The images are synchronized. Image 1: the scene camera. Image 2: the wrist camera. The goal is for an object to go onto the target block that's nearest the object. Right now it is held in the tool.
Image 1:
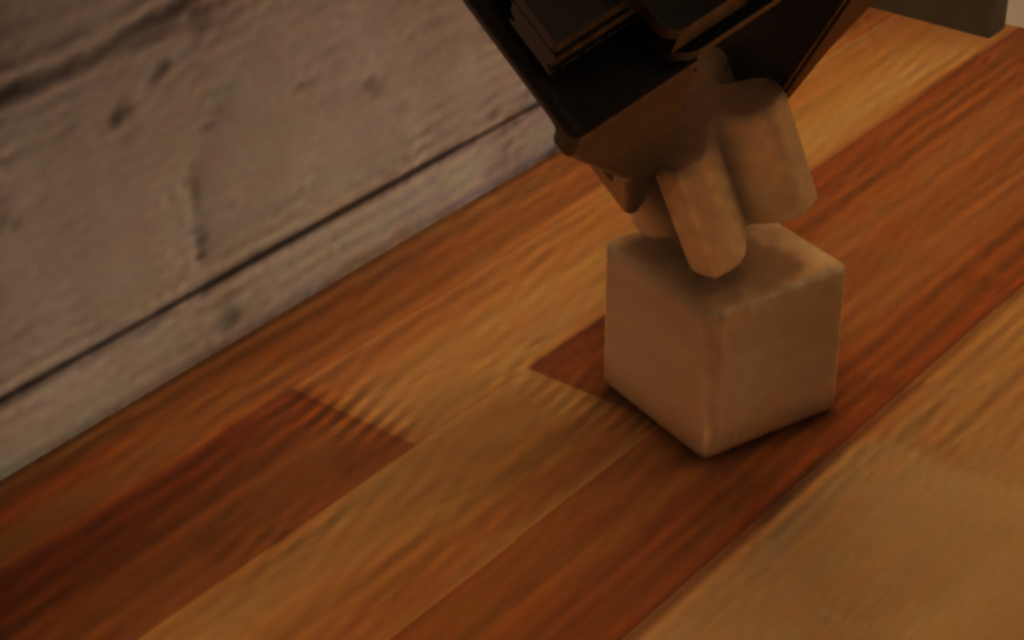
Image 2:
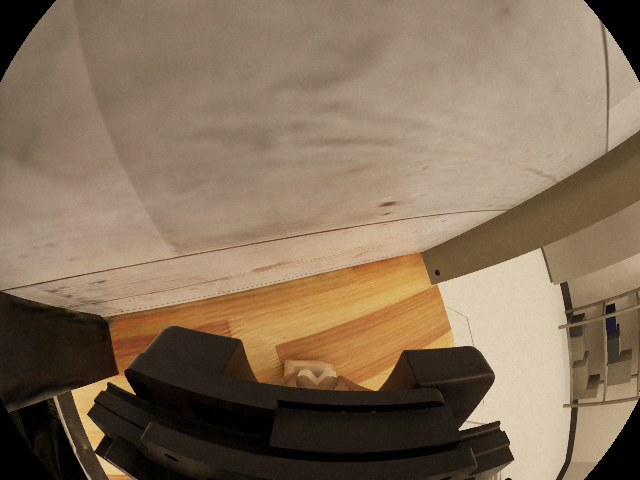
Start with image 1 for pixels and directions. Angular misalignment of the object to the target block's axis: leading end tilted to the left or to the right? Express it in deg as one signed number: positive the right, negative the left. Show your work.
Leading end at [725, 212]
20 mm back along its center line: [695, 125]
If it were straight, that would be at [731, 106]
The difference has a component of 35.1 px to the left
At about 6.06 px/mm, that's 35.1 / 6.06 = 5.8 mm
Its tail end leans asin(5.8 / 20) = 17° that way, so its leading end points to the right
Answer: 17
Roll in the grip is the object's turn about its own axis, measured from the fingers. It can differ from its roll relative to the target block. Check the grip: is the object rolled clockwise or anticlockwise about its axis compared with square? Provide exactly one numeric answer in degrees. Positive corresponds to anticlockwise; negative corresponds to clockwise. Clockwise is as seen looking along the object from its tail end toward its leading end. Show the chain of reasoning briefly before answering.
Across its leading end, its midline runs from [668, 256] to [781, 169]
Square in the fingers, that would run from [666, 254] to [784, 171]
So it's rolled about 3° anticlockwise
Answer: 3
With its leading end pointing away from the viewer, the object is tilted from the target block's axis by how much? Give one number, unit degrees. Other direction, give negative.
14
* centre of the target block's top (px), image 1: [725, 250]
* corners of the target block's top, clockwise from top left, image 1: [603, 238], [738, 193], [849, 262], [711, 312]
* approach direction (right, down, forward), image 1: [0.01, 0.86, 0.52]
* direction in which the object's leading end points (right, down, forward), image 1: [0.32, 0.69, 0.65]
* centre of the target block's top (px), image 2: [313, 385]
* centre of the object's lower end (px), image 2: [317, 386]
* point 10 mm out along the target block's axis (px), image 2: [318, 387]
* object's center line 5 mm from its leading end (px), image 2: [316, 388]
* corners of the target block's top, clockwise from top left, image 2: [294, 365], [333, 364], [332, 402], [293, 405]
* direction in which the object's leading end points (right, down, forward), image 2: [0.01, 0.37, 0.93]
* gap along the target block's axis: 7.3 mm
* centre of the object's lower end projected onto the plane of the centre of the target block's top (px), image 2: [313, 384]
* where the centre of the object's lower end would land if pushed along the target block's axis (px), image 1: [723, 249]
